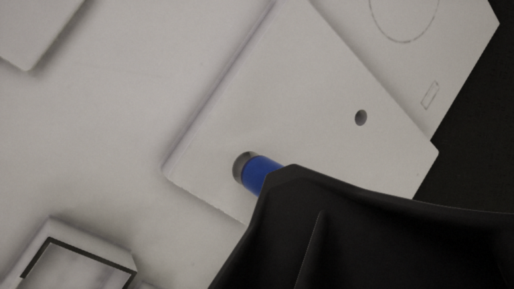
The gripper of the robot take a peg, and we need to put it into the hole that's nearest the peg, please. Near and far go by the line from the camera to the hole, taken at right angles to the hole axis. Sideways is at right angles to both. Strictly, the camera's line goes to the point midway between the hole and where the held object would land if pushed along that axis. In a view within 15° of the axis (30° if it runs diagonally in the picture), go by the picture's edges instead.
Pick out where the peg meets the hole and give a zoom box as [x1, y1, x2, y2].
[180, 110, 310, 240]
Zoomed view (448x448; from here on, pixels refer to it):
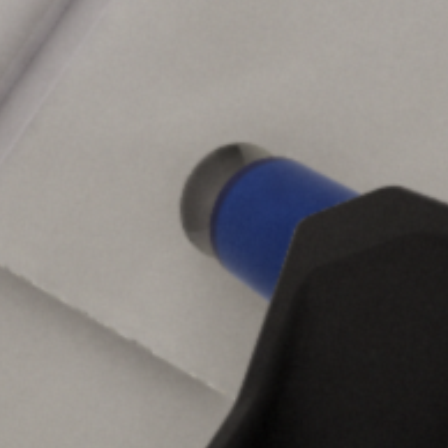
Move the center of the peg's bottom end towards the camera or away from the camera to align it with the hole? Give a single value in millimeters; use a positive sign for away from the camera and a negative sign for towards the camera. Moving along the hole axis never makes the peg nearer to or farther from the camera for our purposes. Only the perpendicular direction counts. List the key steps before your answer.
Leading end at (267, 219), hole at (236, 201)
Gap along the axis ≈ 21.8 mm
Pushed straight in, it lands at (191, 176)
Its miss has a component of 51.1 px towards the camera
Scale that way ≈ 6.26 px/mm
Offset = 51.1 / 6.26 = 8.2 mm
=> 8.2
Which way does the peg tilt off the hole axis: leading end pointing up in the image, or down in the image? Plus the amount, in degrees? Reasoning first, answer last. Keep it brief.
Leading end at (267, 219)
10 mm back along its center line: (307, 244)
If it were straight, that would be at (308, 242)
The difference has a component of 1.8 px down in the image
At about 8.7 px/mm, that's 1.8 / 8.7 = 0.2 mm
Its tail end leans asin(0.2 / 10) = 1° that way, so its leading end points up in the image
=> 1° up
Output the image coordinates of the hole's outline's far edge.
(280, 226)
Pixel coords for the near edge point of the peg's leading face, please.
(217, 191)
